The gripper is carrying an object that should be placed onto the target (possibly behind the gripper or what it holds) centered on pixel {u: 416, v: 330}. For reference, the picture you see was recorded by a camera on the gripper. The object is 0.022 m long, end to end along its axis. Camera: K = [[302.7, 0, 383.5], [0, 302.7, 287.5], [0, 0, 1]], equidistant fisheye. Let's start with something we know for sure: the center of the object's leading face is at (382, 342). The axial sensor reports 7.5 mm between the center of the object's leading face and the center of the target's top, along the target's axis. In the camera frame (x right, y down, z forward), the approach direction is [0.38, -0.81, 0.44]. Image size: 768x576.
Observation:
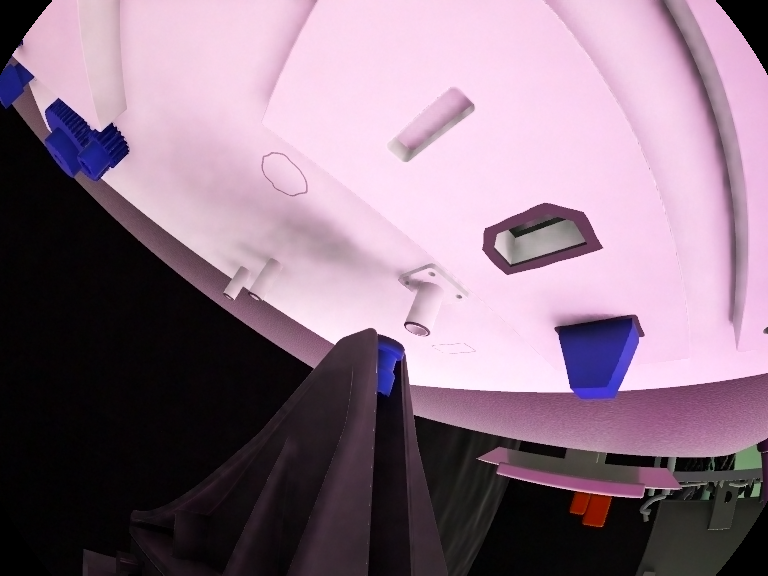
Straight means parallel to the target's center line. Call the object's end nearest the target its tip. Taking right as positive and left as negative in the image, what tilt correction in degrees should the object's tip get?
5°

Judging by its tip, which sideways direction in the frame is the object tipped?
Left

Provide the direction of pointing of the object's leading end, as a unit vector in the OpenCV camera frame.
[0.29, -0.84, 0.46]

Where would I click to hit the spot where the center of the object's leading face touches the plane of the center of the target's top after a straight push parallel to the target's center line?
(392, 320)
